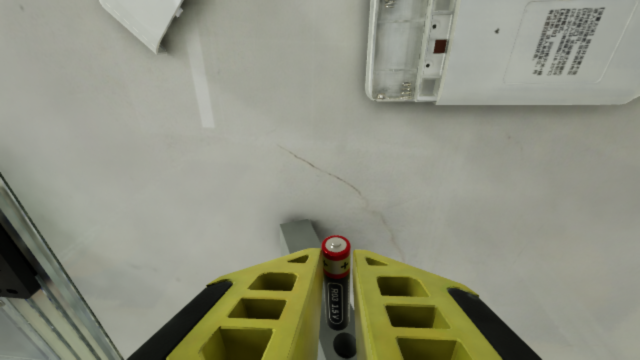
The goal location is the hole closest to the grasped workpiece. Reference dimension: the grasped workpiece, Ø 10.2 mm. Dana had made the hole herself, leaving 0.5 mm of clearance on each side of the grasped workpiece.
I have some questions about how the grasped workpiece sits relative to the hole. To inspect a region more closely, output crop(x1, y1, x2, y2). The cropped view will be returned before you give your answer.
crop(250, 200, 410, 360)
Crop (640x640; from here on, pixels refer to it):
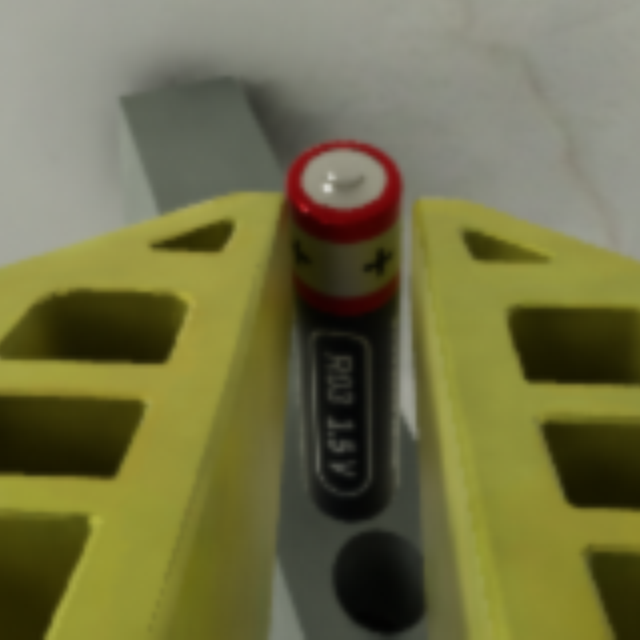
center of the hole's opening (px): (382, 580)
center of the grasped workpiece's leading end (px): (350, 479)
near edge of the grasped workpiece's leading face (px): (343, 526)
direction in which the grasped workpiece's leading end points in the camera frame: [0.05, 0.87, 0.50]
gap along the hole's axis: 15 mm
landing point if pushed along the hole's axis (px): (340, 559)
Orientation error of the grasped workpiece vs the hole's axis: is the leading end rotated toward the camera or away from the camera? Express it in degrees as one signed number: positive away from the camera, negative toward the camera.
1
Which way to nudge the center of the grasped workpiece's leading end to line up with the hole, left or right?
right
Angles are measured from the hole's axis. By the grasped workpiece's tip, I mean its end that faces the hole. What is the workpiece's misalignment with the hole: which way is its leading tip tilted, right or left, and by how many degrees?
Right, 5 degrees
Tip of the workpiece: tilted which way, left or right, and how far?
5° to the right
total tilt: 5°
